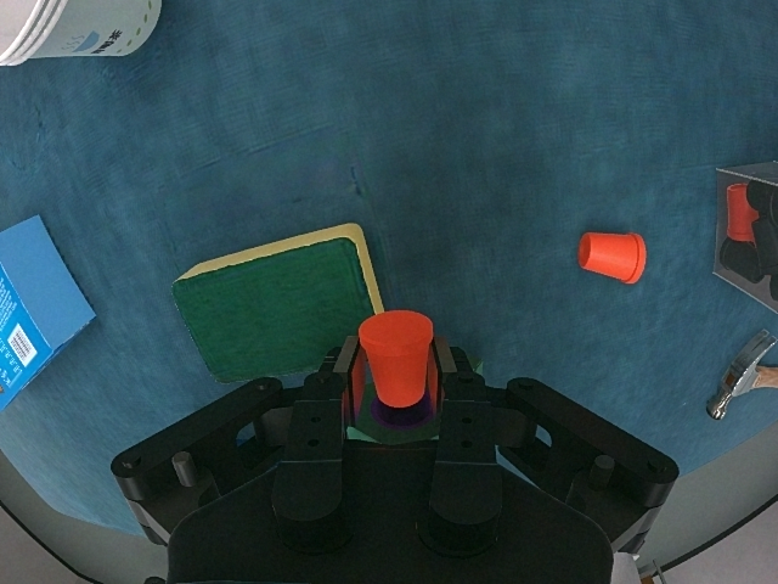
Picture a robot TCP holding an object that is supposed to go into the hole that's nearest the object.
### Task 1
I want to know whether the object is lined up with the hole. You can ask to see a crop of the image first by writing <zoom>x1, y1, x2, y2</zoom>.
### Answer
<zoom>320, 280, 520, 480</zoom>
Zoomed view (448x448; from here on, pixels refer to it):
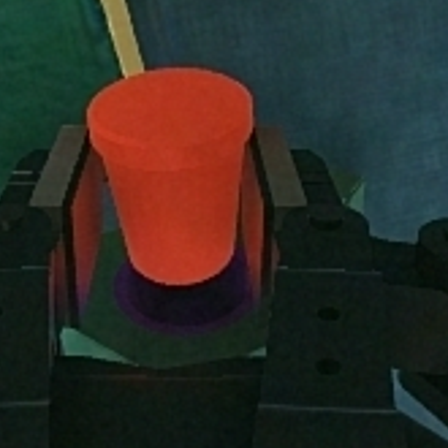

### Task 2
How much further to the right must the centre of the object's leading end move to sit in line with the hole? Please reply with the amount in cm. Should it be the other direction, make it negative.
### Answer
+0.1
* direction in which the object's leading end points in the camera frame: [0.08, 0.92, 0.38]
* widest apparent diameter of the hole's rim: 125 px
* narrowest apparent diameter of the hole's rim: 82 px
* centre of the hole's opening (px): [187, 282]
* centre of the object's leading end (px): [181, 253]
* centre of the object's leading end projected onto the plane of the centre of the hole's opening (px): [187, 317]
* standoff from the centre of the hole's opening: 1.8 cm

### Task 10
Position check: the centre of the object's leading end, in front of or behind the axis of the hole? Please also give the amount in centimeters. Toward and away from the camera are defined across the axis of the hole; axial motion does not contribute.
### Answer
1.1 cm in front

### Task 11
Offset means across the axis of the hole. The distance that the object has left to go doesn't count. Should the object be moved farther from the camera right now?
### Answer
Yes
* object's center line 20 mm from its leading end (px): [174, 168]
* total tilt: 2°
